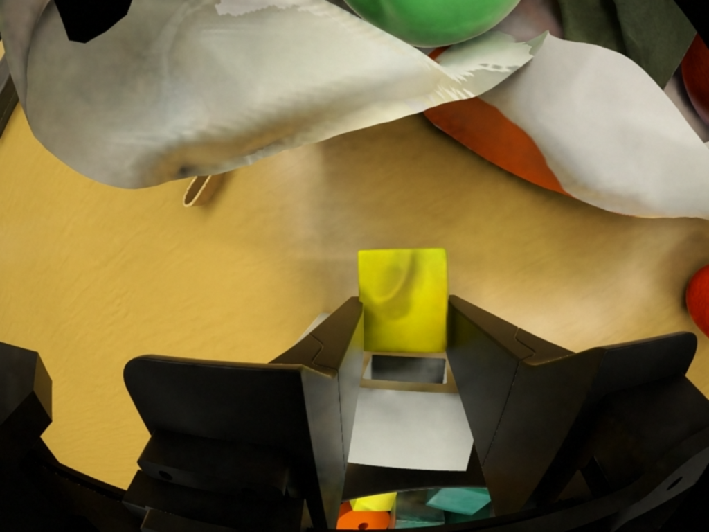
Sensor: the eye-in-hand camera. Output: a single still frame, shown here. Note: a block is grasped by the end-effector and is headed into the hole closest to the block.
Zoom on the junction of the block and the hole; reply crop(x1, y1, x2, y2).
crop(300, 230, 530, 460)
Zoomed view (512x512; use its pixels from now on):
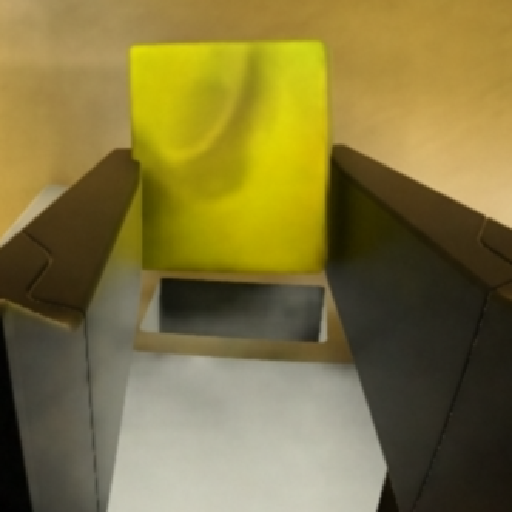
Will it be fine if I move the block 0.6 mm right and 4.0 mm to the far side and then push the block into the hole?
Not yet. Swing the block's rear end 3 degrees right and 11 degrees to the near side, pivoting on its leading end. Turn it 6 degrees counterclockwise, as seen from its rear end. Then make that move, and guide it straight in.
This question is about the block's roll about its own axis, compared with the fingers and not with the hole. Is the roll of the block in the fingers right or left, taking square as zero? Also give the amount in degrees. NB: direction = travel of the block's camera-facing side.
Left, 16 degrees
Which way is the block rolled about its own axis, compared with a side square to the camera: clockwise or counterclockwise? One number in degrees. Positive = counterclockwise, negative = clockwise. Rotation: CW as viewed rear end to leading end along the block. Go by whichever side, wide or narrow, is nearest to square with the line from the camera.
-9
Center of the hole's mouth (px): [238, 308]
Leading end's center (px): [236, 261]
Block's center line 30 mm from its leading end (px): [235, 59]
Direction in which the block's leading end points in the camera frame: [0.02, 1.00, 0.01]
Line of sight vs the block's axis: 76 degrees
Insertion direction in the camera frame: [0.00, 0.98, 0.21]
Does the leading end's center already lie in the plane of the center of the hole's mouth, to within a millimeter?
No
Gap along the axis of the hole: 10.2 mm
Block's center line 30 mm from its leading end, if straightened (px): [245, 63]
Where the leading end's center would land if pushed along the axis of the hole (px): [233, 320]
